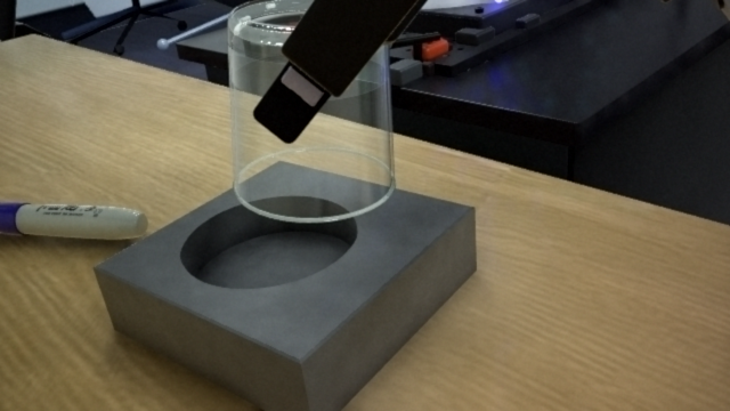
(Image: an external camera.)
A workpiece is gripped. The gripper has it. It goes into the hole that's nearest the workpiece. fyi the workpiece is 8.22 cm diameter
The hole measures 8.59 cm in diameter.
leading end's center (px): (314, 184)
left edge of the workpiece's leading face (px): (232, 191)
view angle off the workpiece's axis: 63°
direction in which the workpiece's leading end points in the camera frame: [0.00, 0.88, 0.48]
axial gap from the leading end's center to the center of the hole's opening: 13.7 mm

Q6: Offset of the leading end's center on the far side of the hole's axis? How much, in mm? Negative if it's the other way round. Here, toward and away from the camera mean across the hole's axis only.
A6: 22.0

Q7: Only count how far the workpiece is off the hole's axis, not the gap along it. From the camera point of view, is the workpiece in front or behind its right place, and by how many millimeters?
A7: Behind, 22.0 mm

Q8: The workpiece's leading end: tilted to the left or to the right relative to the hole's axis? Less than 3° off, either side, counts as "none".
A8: left

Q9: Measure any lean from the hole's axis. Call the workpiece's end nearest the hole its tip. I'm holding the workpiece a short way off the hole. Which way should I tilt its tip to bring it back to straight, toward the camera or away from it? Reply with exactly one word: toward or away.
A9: toward

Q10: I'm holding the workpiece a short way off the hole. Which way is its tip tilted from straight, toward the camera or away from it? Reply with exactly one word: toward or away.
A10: away
